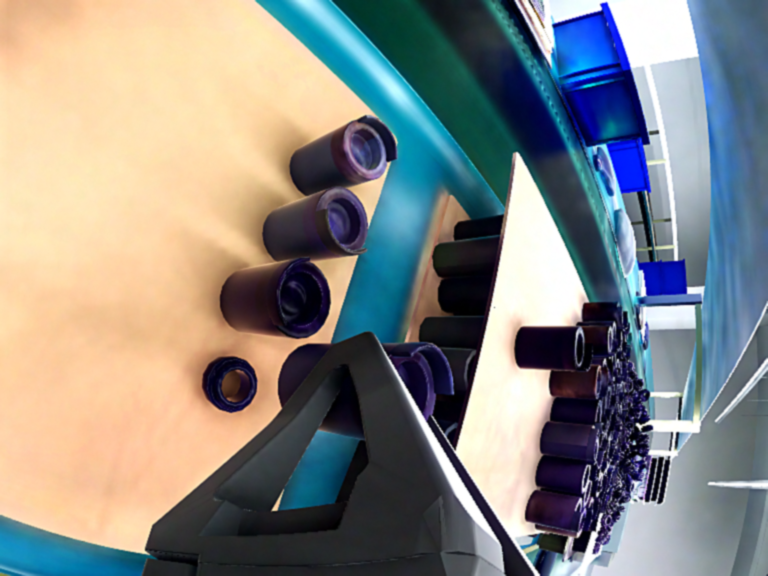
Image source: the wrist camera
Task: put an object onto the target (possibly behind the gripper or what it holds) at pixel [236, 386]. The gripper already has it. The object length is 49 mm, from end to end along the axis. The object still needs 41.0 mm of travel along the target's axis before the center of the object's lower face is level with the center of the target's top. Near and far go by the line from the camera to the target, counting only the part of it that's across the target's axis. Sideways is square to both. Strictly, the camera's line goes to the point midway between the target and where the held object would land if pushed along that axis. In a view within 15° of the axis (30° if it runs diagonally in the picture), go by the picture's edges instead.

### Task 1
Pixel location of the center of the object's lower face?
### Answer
(310, 385)

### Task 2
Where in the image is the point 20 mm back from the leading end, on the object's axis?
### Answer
(350, 389)

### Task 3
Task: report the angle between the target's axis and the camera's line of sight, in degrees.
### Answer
27.7

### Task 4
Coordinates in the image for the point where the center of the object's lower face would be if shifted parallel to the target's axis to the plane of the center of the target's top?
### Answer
(255, 371)

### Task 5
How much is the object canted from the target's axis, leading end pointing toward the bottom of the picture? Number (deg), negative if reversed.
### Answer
4.2

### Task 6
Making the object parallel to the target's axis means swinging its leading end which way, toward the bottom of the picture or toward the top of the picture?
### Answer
up

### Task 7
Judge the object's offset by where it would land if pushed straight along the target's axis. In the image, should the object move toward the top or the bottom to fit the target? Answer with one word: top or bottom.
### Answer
bottom

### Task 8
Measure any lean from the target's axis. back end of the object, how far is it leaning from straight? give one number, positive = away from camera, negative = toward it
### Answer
+2.2°

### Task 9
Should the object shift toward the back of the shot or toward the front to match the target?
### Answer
Toward the front

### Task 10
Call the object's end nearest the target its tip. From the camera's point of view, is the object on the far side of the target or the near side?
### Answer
The far side

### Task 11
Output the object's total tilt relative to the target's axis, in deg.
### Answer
4.8
